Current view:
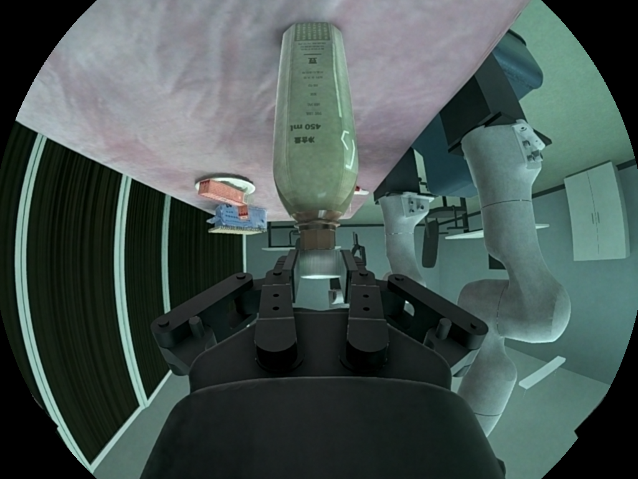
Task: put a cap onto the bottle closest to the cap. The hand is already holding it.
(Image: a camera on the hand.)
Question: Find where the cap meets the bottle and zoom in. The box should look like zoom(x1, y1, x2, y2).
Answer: zoom(270, 210, 370, 310)
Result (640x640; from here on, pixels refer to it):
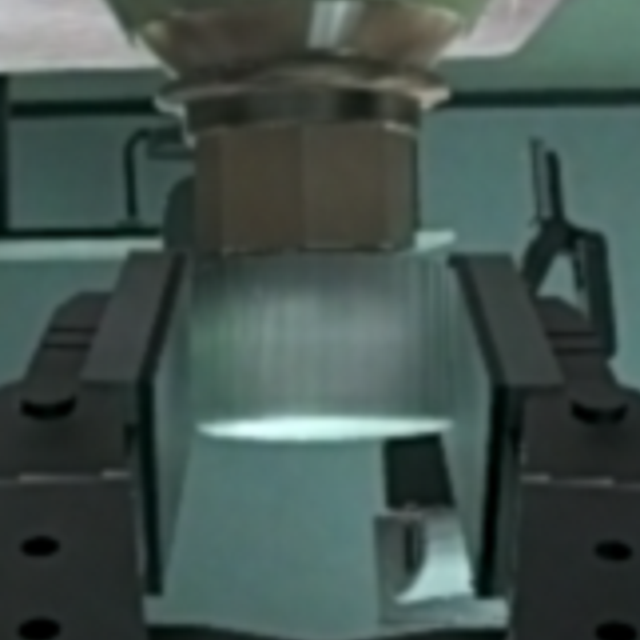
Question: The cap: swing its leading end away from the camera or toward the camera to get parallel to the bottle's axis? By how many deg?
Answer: toward, 9°
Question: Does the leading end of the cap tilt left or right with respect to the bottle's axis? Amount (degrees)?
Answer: right, 1°
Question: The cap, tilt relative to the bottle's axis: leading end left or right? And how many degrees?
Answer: right, 1°
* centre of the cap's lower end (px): (323, 276)
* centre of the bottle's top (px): (306, 252)
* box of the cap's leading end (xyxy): [189, 251, 457, 298]
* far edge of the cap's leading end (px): (322, 298)
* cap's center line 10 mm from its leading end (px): (324, 370)
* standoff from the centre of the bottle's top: 2.6 mm
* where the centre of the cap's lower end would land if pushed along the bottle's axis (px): (322, 252)
